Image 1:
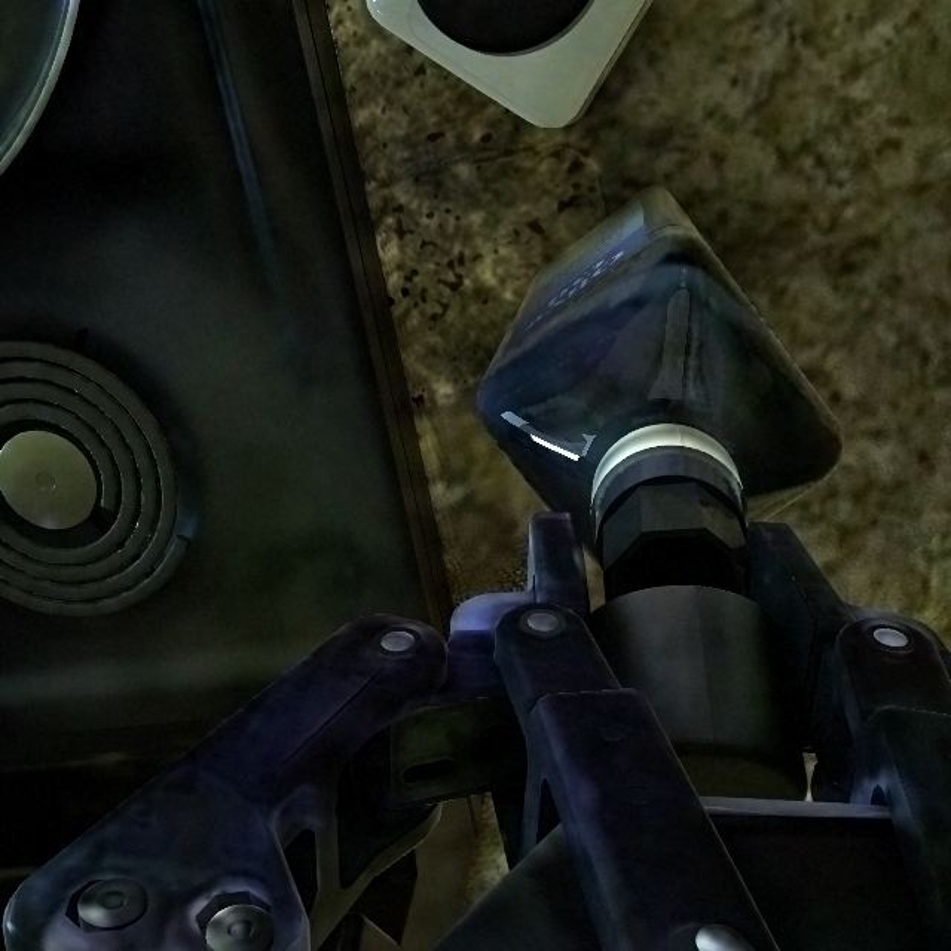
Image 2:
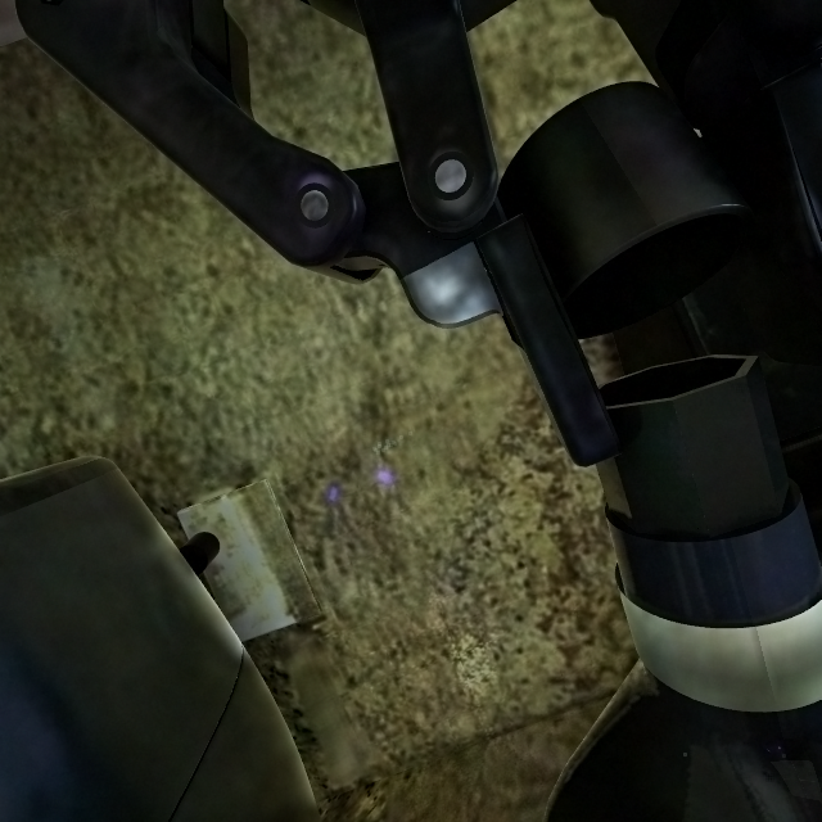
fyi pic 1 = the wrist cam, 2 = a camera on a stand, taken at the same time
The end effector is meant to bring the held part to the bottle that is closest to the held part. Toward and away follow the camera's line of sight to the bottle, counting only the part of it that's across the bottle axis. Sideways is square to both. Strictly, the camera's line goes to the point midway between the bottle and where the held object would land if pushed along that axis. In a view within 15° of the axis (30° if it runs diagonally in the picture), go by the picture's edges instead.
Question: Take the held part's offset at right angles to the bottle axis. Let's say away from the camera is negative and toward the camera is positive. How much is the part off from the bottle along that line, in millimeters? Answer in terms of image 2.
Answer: -1.2 mm
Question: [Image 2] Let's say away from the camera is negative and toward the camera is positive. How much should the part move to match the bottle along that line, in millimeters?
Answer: +1.2 mm
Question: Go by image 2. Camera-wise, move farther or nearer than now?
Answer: Nearer
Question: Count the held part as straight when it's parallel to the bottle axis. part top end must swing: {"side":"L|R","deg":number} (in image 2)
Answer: {"side":"R","deg":12}
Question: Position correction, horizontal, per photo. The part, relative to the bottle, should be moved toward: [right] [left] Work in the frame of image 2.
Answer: Left
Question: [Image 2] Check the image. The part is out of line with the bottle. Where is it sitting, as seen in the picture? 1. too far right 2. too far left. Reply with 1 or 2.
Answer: 1
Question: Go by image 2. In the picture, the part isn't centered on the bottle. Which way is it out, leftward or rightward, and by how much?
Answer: Rightward, 1.3 mm
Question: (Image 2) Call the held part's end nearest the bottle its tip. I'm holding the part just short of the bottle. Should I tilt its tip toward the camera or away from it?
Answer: Away from the camera.
